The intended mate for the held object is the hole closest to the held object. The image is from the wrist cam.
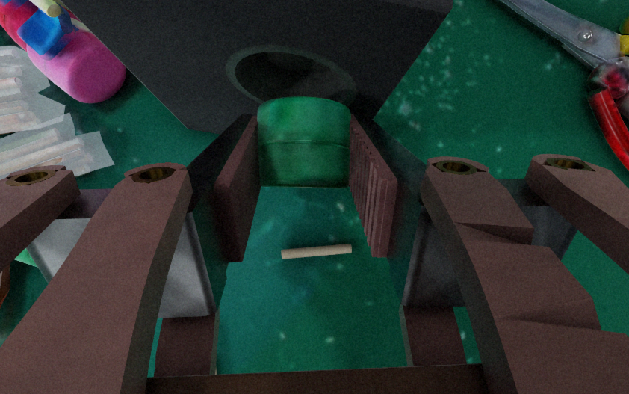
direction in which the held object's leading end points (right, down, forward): [0.02, -1.00, -0.07]
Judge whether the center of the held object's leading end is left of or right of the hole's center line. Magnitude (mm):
5.4 mm right
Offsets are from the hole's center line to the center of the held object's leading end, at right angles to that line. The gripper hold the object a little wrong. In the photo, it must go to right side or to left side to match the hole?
Left side
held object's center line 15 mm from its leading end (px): (303, 154)
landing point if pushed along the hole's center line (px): (307, 93)
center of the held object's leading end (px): (304, 109)
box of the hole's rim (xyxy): [235, 51, 347, 111]
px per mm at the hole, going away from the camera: 1.5
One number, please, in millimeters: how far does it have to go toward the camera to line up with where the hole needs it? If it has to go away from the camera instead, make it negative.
+2.3 mm
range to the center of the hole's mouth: 10.8 cm
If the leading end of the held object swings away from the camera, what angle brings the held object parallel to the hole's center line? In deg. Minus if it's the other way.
8
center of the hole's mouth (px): (291, 86)
